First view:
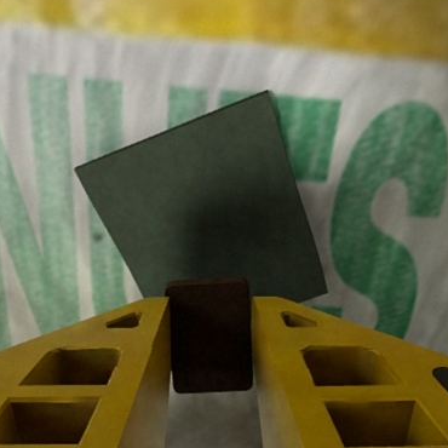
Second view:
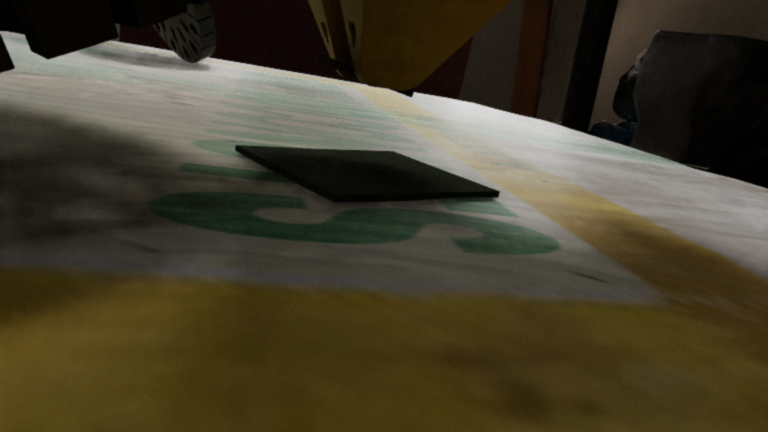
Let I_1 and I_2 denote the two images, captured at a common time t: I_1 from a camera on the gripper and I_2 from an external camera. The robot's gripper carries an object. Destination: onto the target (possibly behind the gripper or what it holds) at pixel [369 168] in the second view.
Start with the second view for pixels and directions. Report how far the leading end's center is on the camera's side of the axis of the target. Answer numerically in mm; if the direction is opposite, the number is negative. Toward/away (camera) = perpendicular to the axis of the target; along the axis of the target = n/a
1.7
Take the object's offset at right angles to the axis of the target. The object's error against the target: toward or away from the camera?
Toward
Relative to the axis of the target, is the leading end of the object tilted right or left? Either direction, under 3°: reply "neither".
left
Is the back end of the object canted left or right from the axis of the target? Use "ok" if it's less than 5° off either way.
right
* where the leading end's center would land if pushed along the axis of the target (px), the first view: (212, 257)
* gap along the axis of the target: 24.1 mm
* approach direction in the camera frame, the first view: [0.02, -0.40, 0.92]
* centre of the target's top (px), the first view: (212, 237)
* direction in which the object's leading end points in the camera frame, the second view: [-0.35, 0.90, 0.25]
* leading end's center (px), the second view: (363, 79)
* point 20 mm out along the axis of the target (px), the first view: (210, 295)
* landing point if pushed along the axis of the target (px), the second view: (349, 166)
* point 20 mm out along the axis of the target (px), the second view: (381, 97)
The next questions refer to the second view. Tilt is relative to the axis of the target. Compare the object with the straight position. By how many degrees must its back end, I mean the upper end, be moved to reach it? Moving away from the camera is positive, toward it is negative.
-1.9°
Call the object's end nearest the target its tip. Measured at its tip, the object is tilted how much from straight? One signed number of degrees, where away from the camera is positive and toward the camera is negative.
-1.9°
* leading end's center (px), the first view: (210, 333)
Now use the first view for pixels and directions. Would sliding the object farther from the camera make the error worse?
Yes
